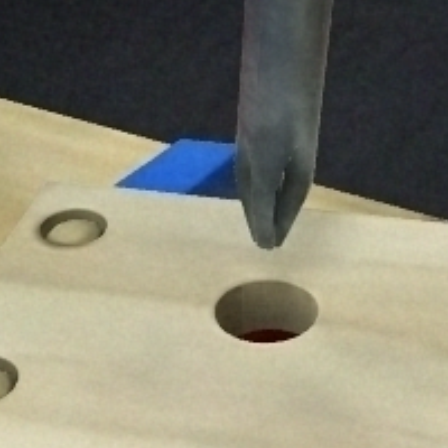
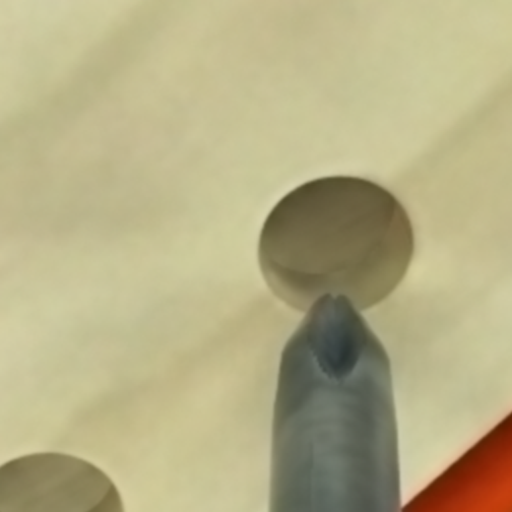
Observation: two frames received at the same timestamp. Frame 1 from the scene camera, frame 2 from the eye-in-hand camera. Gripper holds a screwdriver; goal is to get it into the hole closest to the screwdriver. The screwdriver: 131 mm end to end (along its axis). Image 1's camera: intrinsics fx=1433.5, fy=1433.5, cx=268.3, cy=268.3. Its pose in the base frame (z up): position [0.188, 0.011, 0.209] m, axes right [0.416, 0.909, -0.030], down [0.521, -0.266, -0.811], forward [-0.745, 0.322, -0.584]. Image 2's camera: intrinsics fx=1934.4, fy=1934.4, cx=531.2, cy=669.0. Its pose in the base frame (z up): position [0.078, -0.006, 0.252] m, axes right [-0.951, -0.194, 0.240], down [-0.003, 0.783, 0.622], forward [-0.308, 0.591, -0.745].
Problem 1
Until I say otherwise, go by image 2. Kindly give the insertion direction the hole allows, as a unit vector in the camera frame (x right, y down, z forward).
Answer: [-0.24, -0.62, 0.75]
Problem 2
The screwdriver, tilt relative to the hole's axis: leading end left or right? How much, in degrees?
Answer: right, 9 degrees
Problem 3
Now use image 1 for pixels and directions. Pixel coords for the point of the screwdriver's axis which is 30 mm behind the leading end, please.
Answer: [284, 58]
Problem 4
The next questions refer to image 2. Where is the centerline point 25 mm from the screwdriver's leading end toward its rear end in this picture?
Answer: [334, 468]
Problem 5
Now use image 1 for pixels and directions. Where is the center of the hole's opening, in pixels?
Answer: [266, 309]
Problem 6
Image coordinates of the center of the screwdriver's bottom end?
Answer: [268, 241]
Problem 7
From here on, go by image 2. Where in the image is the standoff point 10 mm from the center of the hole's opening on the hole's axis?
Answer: [354, 300]
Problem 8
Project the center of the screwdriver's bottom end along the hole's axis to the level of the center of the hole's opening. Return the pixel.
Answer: [310, 243]
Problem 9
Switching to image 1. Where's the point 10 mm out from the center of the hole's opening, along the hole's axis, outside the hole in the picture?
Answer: [264, 252]
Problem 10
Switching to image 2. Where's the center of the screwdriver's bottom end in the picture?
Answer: [333, 312]
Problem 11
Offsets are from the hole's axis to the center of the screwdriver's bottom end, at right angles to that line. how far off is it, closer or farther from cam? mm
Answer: closer, 1.5 mm
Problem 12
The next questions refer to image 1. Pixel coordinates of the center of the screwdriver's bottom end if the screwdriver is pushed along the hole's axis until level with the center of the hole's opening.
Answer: [271, 320]
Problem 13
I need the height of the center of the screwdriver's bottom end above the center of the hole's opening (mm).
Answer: 13.6 mm
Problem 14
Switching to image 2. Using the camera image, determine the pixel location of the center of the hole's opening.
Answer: [336, 249]
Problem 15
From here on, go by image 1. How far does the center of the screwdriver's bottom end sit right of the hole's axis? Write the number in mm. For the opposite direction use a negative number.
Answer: +0.6
